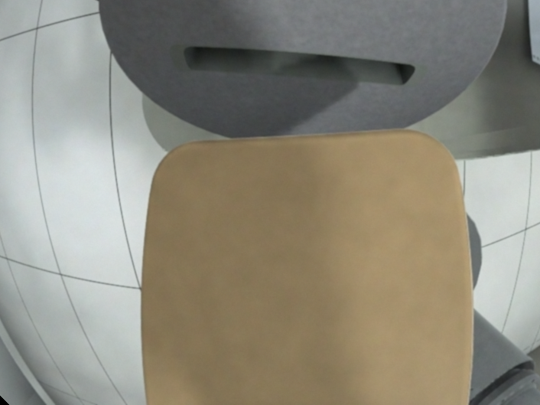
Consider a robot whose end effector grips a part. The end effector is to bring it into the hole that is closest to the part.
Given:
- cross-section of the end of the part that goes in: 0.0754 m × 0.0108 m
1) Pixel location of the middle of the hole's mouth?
(302, 65)
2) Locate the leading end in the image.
(295, 139)
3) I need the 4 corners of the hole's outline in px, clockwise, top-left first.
(181, 46), (418, 65), (405, 85), (188, 69)
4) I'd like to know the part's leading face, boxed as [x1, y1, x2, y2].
[182, 124, 420, 150]
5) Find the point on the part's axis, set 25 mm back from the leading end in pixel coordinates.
(294, 244)
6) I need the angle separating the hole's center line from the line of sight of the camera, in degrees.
50°
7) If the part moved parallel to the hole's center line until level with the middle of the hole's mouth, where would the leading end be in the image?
(297, 50)
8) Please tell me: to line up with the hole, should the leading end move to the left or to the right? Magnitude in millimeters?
Right, 2 mm
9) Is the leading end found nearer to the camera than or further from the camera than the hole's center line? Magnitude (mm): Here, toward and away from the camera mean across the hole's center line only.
Nearer, 7 mm
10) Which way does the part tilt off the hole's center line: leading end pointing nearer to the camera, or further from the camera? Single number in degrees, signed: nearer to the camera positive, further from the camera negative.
3
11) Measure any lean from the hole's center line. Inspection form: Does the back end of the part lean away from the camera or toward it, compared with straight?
The back end leans 3° away from the camera.
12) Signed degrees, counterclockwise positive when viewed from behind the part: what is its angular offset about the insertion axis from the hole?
+16
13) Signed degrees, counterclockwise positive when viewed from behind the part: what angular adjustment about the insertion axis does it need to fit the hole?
-16
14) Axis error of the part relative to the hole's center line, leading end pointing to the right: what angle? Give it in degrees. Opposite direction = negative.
0
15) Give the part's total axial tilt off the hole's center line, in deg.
3°
